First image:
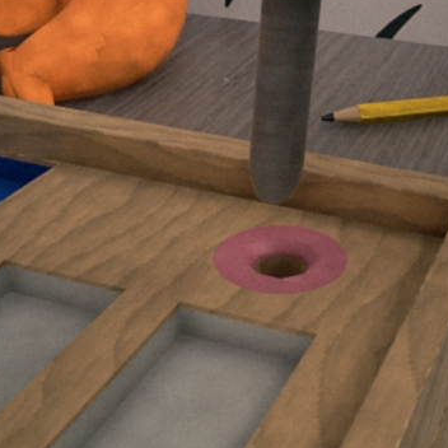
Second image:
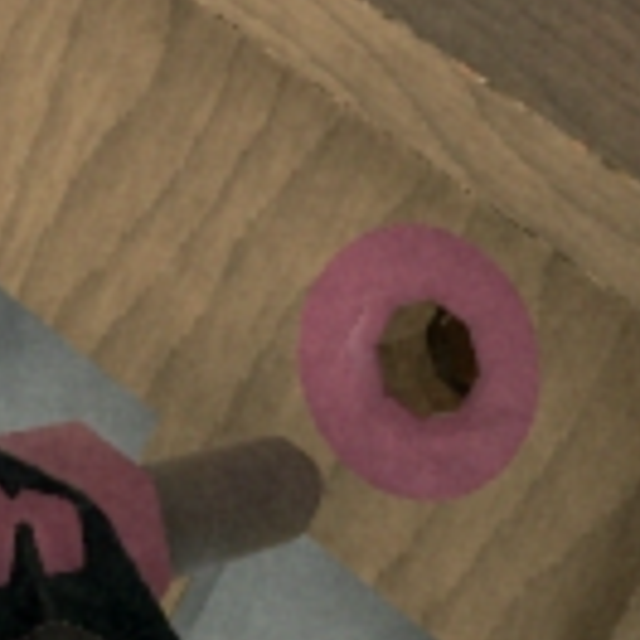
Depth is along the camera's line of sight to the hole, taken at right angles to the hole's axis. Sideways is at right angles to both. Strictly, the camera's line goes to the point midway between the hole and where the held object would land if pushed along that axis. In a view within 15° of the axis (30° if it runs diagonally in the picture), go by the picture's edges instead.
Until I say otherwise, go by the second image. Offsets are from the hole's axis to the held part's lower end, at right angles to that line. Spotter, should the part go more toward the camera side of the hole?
Yes
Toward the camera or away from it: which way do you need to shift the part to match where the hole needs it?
Toward
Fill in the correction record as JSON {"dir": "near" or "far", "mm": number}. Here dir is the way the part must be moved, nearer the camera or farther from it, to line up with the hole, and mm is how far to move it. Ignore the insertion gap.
{"dir": "near", "mm": 4.6}
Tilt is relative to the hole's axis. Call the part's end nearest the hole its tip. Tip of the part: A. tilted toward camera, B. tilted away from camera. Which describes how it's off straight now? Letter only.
B
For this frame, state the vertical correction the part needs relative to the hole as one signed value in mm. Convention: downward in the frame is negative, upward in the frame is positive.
+5.8 mm
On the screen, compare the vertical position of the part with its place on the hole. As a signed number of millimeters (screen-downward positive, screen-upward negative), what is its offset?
+5.8 mm
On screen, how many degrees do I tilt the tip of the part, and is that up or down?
2.1°, up
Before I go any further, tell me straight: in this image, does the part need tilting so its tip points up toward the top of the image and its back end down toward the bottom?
Yes
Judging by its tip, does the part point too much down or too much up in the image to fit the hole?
down
